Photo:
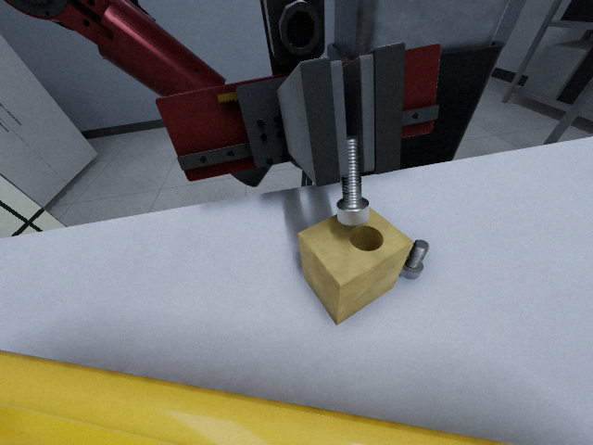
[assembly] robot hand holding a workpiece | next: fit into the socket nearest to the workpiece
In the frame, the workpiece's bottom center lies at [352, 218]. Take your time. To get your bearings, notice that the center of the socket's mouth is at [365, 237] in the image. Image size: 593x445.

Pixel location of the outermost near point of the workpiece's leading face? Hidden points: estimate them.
[350, 227]
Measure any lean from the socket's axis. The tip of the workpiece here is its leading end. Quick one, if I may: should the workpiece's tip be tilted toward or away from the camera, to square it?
Away
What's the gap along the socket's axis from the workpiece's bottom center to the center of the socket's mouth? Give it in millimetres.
10 mm
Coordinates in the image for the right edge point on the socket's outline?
[383, 240]
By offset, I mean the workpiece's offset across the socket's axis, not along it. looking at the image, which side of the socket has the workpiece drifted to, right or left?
left
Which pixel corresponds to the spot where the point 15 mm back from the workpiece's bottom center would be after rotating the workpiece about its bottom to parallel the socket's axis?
[357, 181]
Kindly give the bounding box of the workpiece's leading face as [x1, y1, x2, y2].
[337, 211, 368, 227]
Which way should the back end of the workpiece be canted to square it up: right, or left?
It should be canted right.
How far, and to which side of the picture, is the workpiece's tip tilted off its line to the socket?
8° to the right
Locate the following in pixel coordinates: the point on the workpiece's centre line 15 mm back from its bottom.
[351, 175]
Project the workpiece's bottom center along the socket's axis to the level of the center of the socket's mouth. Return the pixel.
[350, 237]
